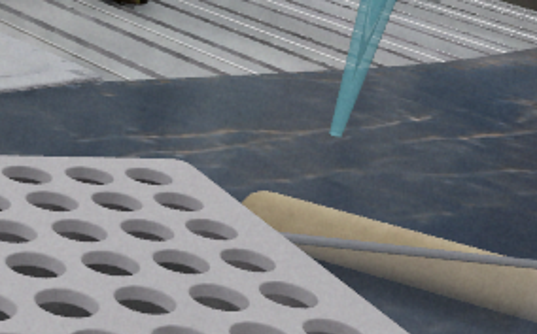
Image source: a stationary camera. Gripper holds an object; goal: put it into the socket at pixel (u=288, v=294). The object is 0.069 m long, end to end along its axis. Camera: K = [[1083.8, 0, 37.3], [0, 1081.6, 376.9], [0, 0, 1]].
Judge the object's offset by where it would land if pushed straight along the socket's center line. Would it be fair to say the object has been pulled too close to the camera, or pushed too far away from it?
pushed
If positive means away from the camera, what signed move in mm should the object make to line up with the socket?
-7.8 mm
